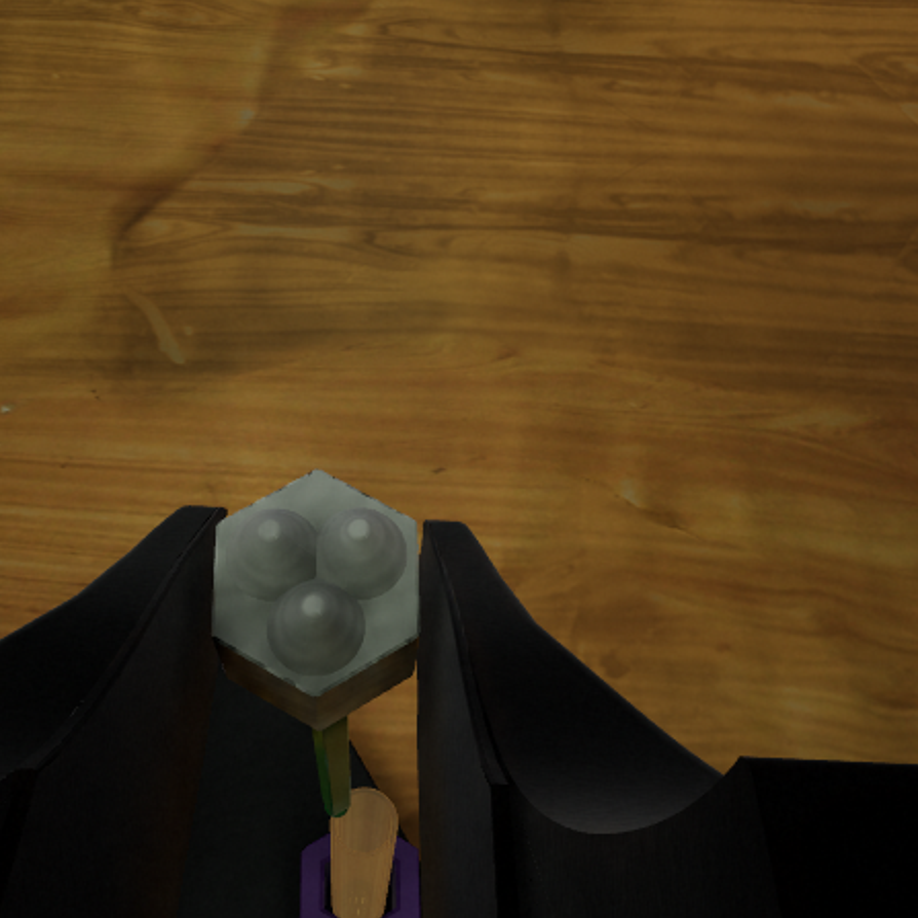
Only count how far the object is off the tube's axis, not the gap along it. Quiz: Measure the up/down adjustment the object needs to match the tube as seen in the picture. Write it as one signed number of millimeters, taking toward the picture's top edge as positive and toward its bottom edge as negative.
-2 mm

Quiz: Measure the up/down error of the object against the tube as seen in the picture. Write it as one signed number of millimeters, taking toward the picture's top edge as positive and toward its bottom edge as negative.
+2 mm

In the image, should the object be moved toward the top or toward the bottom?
Bottom

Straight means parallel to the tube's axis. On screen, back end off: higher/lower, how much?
Lower, 6°

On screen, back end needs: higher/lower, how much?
Higher, 6°

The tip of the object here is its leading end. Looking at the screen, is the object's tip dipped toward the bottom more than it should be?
No

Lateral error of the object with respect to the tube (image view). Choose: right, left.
Left

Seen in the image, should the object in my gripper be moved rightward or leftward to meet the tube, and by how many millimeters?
Rightward, 5 mm
